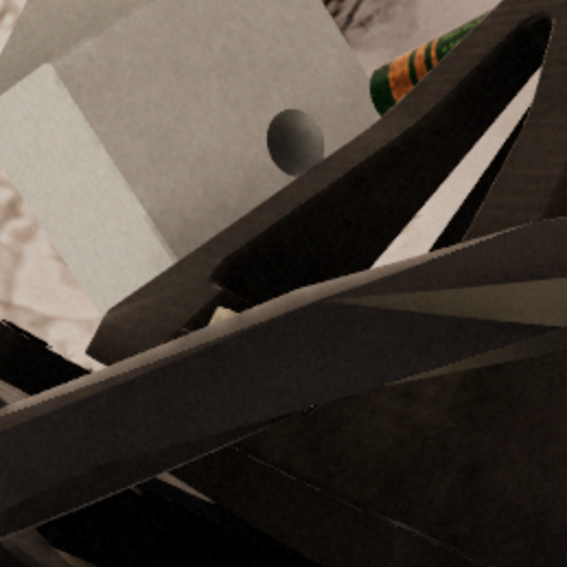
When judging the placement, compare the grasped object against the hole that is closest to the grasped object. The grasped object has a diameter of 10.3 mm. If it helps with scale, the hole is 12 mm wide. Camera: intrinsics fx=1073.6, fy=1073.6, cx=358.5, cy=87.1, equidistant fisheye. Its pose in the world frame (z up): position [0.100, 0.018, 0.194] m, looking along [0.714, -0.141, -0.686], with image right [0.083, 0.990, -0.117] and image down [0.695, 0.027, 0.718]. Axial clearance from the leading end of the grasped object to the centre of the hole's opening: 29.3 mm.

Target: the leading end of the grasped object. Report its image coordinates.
[387, 100]

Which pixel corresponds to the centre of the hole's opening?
[296, 142]

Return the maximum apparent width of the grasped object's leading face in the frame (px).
67 px

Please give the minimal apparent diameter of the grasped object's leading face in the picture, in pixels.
41 px

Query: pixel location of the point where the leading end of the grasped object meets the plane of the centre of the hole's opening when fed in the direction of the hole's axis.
[283, 137]

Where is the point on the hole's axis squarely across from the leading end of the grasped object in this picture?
[401, 106]

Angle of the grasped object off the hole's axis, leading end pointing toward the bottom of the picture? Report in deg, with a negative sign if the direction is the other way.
5

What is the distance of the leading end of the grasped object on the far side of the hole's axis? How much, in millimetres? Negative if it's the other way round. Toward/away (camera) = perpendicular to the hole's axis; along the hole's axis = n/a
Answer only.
-2.1

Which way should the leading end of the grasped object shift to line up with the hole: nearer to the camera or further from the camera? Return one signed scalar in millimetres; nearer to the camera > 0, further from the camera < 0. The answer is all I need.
-2.1

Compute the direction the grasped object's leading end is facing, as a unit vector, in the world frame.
[0.64, -0.76, -0.10]

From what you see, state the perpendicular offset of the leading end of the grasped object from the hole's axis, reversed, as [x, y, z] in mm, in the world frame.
[1.8, 1.9, -0.4]

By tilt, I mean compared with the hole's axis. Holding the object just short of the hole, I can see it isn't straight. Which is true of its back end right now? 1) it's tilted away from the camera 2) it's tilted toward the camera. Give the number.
1

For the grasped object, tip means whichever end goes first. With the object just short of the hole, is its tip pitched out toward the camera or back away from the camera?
Out toward the camera

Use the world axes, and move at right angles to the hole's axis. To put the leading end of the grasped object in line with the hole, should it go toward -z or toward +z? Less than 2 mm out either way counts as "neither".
neither

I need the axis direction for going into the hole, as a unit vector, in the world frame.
[0.66, -0.69, -0.30]
